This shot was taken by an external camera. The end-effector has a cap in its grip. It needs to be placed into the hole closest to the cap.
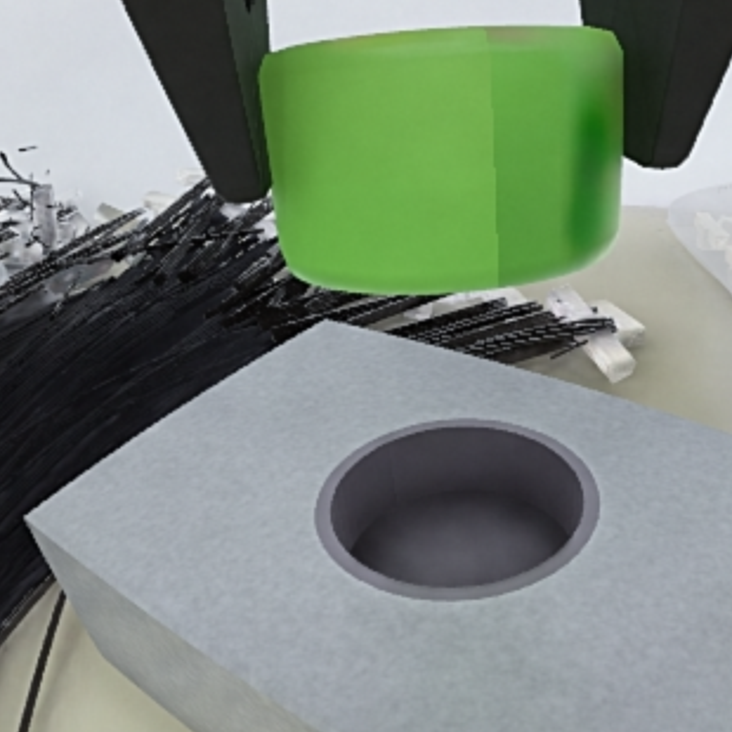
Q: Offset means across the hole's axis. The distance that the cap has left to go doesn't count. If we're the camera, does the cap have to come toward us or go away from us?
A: away from us
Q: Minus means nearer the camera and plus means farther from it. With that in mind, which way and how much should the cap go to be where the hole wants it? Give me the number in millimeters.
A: +6 mm
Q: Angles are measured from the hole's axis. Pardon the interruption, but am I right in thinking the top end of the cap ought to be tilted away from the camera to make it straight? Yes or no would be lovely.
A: No
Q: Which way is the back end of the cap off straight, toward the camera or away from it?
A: Away from the camera, by 1.8°.
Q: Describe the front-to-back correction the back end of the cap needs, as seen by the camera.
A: Leaning toward the camera
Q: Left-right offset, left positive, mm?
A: -1 mm
